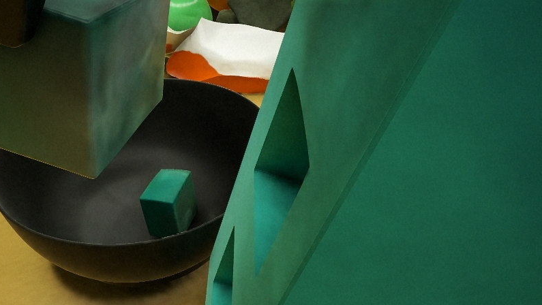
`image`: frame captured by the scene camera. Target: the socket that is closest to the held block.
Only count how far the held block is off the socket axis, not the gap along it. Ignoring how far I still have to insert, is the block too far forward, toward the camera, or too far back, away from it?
It's too far forward.
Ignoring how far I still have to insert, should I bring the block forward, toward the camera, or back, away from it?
I should bring it back.
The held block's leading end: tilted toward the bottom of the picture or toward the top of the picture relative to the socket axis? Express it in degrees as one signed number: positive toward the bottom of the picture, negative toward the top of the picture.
4
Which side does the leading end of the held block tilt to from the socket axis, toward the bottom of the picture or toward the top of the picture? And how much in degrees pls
4° down
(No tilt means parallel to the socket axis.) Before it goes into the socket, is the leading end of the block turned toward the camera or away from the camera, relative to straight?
toward
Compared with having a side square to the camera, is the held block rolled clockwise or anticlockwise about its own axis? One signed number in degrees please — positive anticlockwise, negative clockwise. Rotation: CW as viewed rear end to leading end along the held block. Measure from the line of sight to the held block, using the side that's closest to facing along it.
-28
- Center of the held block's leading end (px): [142, 72]
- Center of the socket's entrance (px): [274, 168]
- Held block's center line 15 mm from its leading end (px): [75, 53]
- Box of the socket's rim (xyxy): [253, 58, 310, 285]
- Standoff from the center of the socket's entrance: 35.4 mm
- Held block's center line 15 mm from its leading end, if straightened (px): [69, 56]
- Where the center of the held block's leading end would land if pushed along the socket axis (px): [305, 110]
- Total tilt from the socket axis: 12°
